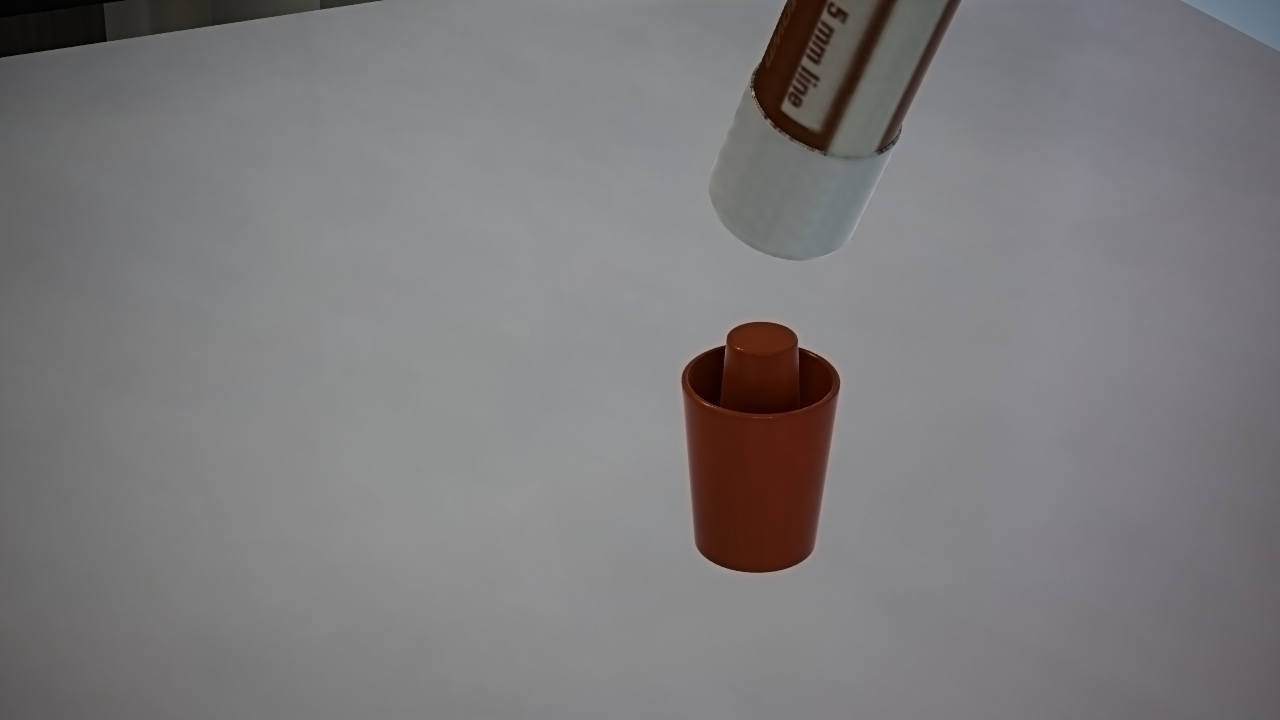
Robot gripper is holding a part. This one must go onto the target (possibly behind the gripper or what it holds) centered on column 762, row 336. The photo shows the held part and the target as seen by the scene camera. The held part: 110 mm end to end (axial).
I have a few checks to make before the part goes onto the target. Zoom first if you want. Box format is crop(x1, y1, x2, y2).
crop(570, 0, 1040, 470)
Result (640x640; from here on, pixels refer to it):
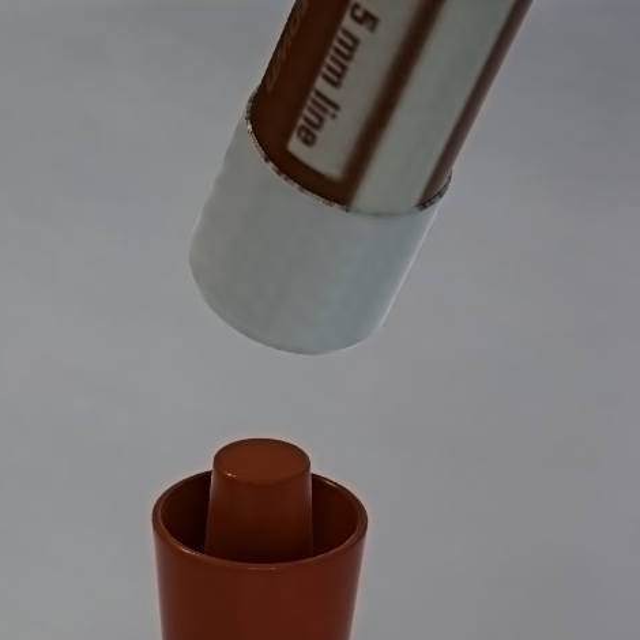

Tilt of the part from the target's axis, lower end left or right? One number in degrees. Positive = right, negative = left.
-17

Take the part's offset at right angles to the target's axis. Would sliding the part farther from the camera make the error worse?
No

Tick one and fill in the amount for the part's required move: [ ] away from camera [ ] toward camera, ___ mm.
Away from camera, 1 mm

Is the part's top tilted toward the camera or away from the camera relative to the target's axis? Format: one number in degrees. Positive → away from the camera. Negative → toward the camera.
-18

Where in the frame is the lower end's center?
[284, 284]

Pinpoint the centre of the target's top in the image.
[261, 458]

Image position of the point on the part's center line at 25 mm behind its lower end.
[383, 63]

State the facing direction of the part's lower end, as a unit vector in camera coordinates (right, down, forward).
[-0.28, 0.66, 0.70]

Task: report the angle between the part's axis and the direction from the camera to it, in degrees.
50 degrees

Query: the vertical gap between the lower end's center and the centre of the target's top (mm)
17 mm

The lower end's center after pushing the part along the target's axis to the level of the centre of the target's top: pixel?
[278, 464]
